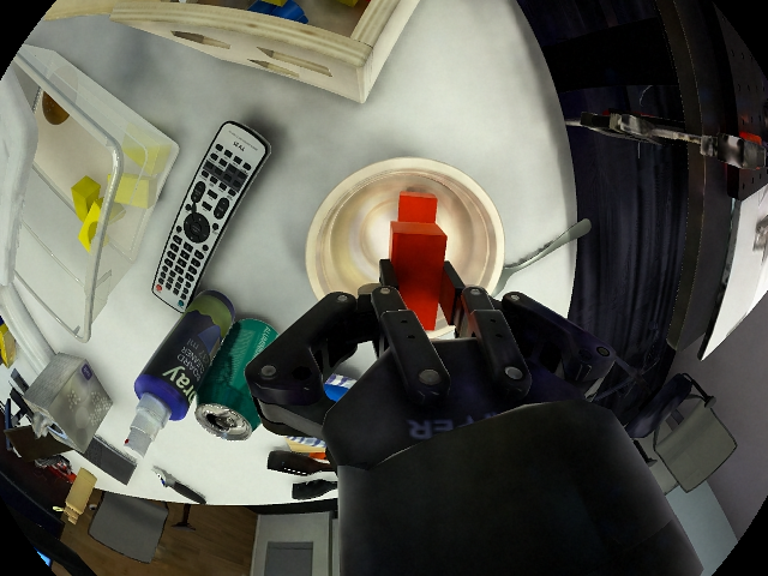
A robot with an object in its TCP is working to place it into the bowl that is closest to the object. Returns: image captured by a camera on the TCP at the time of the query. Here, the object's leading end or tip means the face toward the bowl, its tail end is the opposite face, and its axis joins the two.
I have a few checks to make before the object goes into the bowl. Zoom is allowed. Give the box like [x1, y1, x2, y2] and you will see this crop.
[170, 0, 560, 390]
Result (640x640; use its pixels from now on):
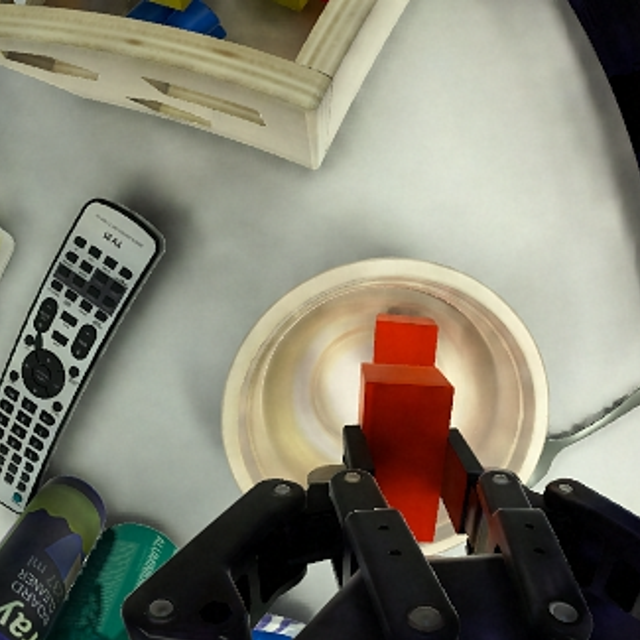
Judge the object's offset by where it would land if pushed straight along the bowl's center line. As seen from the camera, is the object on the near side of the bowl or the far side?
near
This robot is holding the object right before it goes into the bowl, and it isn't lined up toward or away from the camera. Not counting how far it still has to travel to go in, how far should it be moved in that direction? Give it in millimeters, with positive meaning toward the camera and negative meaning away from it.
-10.4 mm
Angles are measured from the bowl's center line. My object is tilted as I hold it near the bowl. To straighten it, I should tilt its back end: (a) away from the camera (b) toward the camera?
a
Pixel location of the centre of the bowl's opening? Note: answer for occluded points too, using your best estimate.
(391, 431)
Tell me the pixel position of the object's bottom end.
(393, 438)
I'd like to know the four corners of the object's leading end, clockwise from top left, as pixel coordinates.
(360, 362), (437, 366), (421, 505), (352, 503)
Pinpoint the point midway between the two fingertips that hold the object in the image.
(398, 449)
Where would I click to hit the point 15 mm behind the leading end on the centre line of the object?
(397, 452)
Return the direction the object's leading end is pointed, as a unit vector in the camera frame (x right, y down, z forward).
[-0.03, -0.42, 0.91]
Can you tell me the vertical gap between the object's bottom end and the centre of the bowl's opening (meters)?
0.0277
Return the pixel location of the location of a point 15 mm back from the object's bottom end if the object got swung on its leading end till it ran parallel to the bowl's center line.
(399, 455)
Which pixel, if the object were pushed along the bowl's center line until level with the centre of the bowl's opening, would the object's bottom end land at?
(384, 411)
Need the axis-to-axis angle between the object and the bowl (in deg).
5
